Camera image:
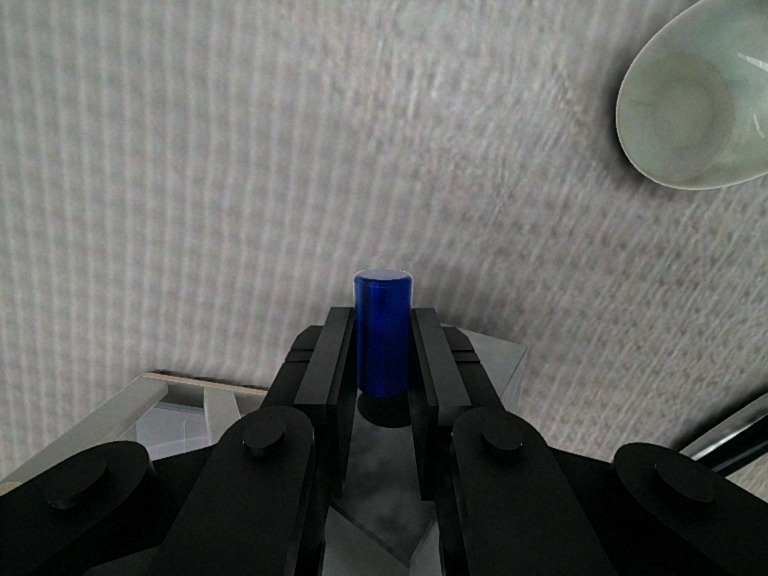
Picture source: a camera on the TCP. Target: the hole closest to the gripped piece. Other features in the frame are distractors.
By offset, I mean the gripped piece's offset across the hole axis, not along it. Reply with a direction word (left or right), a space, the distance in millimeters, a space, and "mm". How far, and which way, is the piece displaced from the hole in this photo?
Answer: left 2.9 mm
